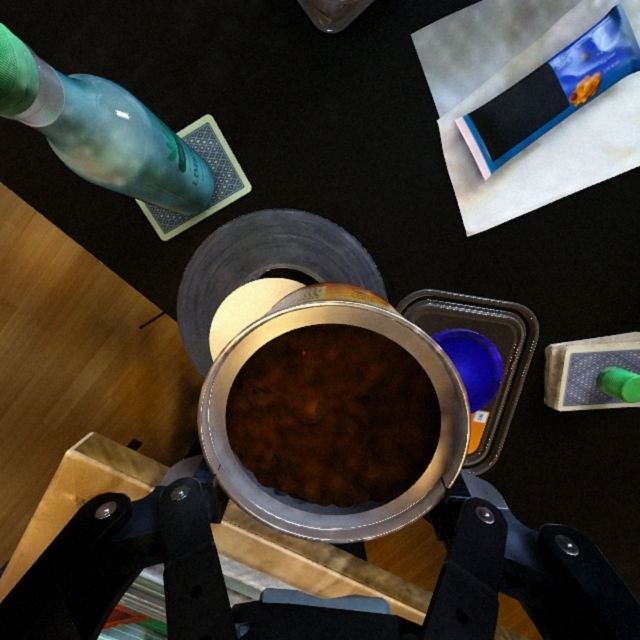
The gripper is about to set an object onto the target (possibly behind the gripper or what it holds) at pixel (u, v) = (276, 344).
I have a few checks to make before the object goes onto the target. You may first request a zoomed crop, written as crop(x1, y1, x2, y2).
crop(120, 150, 510, 540)
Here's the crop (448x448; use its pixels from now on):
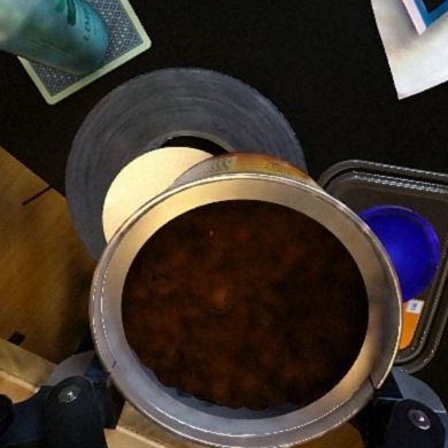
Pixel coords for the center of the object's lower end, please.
[243, 244]
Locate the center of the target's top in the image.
[179, 223]
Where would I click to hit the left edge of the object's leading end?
[151, 235]
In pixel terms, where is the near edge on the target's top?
[184, 146]
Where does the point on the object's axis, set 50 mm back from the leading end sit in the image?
[242, 305]
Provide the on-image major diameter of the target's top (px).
154 px
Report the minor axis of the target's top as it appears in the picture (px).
145 px
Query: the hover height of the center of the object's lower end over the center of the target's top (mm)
7 mm
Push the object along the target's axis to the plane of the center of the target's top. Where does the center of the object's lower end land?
[242, 239]
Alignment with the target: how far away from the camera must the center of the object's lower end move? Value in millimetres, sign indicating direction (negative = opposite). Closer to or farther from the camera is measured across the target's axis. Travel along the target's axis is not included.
-5
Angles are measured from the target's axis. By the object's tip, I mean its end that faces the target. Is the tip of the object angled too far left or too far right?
Too far right
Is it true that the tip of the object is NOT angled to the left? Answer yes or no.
yes
